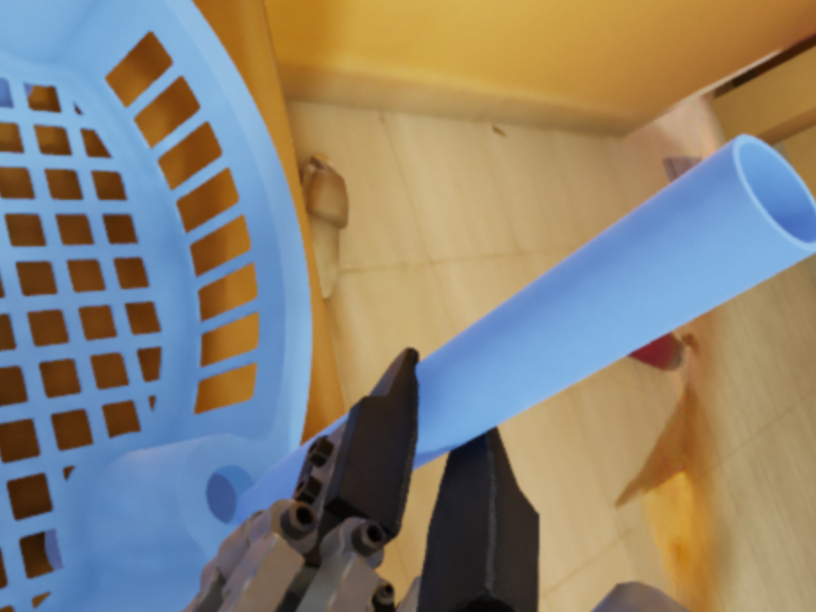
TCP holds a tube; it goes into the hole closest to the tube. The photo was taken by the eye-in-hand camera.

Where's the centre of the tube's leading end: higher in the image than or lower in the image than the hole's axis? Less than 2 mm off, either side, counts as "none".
Lower
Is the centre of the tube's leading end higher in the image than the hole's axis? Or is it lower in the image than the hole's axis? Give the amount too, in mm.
Lower, 8.7 mm
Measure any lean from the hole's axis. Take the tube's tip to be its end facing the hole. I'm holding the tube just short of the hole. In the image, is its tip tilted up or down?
Down
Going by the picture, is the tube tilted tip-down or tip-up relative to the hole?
tip-down
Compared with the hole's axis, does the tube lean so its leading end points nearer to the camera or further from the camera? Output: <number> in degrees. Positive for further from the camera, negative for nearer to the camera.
7
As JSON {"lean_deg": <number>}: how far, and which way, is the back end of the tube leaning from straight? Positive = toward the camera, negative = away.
{"lean_deg": 7}
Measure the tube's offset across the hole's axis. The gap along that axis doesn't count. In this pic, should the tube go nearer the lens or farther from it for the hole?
Nearer
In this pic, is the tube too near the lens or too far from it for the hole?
Too far
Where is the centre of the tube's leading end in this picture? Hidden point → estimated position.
(260, 515)
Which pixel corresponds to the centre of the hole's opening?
(232, 494)
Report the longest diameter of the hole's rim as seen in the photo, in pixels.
60 px
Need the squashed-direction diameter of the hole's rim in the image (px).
50 px
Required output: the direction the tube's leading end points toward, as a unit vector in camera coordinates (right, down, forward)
[-0.53, 0.45, 0.72]
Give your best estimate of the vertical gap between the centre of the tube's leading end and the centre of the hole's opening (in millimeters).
2.9 mm
